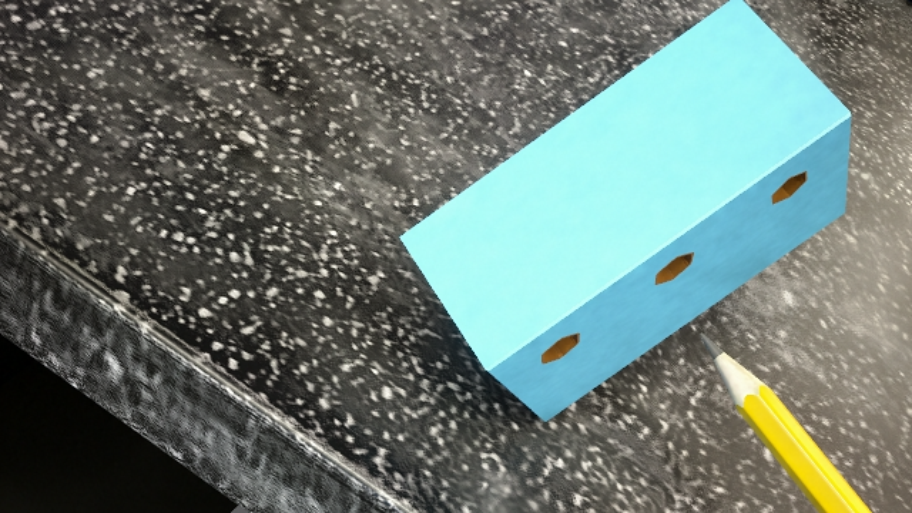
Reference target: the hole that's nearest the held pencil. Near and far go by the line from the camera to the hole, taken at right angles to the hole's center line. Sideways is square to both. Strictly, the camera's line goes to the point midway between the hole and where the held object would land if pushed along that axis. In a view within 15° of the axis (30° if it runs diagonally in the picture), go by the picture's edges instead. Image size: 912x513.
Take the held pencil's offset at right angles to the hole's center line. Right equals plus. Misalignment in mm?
-3.7 mm
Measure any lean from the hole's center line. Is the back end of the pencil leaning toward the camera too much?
No
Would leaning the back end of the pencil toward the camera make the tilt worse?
No
